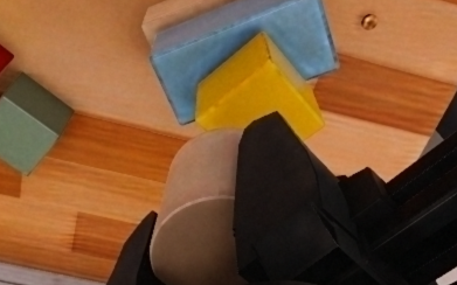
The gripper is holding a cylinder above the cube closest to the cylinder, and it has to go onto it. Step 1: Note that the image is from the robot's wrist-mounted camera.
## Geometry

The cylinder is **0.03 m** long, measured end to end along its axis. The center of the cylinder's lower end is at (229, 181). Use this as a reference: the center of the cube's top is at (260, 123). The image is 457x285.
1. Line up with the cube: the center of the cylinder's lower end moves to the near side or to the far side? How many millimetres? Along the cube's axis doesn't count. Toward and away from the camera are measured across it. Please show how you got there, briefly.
Leading end at (229, 181), cube at (260, 123)
Gap along the axis ≈ 40.3 mm
Pushed straight on, it lands at (226, 110)
Its miss has a component of 17.6 px to the near side
Scale that way ≈ 2.98 px/mm
Offset = 17.6 / 2.98 = 5.9 mm
Answer: far side, 5.9 mm
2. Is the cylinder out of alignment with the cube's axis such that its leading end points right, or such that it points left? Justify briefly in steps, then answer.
Leading end at (229, 181)
30 mm back along its center line: (226, 260)
If it were straight, that would be at (233, 265)
The difference has a component of 5.5 px left
At about 5.24 px/mm, that's 5.5 / 5.24 = 1.0 mm
Its back end leans asin(1.0 / 30) = 2° that way, so its leading end points right
Answer: right
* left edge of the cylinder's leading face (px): (169, 186)
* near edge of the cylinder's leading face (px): (222, 125)
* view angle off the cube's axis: 27 degrees
